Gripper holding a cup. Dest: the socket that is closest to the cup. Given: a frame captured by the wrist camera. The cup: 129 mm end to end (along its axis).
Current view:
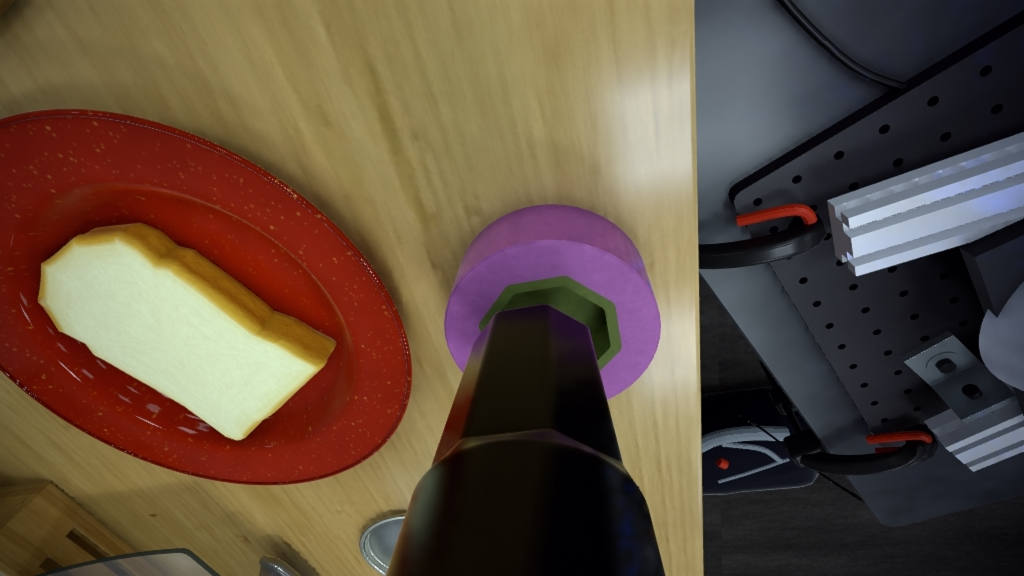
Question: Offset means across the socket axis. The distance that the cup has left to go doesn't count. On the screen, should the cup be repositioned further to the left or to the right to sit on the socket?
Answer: It should be repositioned further to the right.
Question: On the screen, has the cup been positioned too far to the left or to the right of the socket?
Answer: It has been positioned too far to the left.
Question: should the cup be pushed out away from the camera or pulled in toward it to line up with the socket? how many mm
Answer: pushed out away from the camera, 7.2 mm
